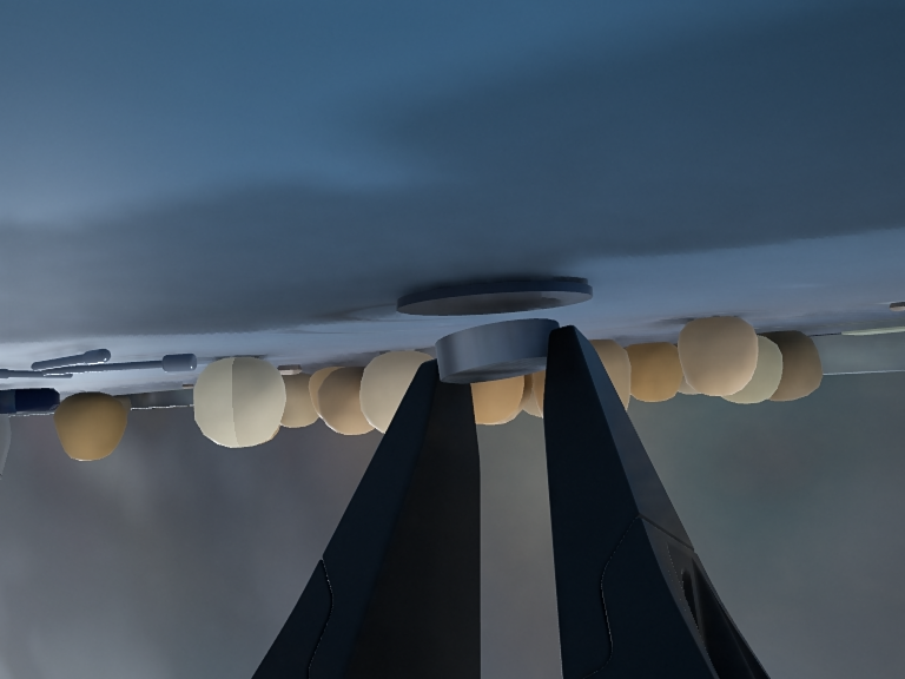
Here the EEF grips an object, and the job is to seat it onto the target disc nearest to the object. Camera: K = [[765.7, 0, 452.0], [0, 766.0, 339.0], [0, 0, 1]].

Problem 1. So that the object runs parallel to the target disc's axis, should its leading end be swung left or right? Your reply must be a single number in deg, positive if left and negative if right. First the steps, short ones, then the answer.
Leading end at [496, 334]
10 mm back along its center line: [507, 396]
If it were straight, that would be at [501, 397]
The difference has a component of 6.4 px right
At about 6.35 px/mm, that's 6.4 / 6.35 = 1.0 mm
Its rear end leans asin(1.0 / 10) = 6° that way, so its leading end points left
So: -6

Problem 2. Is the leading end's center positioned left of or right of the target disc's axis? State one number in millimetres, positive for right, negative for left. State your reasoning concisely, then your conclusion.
Leading end at [496, 334], target disc at [494, 305]
Gap along the axis ≈ 4.3 mm
Pushed straight on, it lands at [494, 308]
Its miss has a component of 0.7 px right
Scale that way ≈ 6.39 px/mm
Offset = 0.7 / 6.39 = 0.1 mm
So: 0.1

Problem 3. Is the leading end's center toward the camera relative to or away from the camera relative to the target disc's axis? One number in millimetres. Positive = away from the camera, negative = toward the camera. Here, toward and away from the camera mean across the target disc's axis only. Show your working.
Leading end at [496, 334], target disc at [494, 305]
Gap along the axis ≈ 4.3 mm
Pushed straight on, it lands at [494, 308]
Its miss has a component of 3.1 px away from the camera
Scale that way ≈ 0.66 px/mm
Offset = 3.1 / 0.66 = 4.7 mm
So: 4.7

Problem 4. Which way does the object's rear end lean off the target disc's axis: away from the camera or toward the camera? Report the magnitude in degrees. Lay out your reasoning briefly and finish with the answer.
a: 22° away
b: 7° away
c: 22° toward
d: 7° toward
If it were straight, the object would be seen about 86° from end-on
It's seen about 79° from end-on
Its rear end leans 86 - 79 = 7° toward the camera, so its leading end points away from the camera
So: d

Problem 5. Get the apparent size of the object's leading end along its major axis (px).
126 px

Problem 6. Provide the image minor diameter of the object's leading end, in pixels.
23 px

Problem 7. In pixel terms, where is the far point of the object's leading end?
[498, 345]

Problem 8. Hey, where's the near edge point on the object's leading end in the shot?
[495, 322]

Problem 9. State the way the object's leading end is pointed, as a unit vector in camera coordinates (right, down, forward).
[-0.16, -0.97, 0.19]
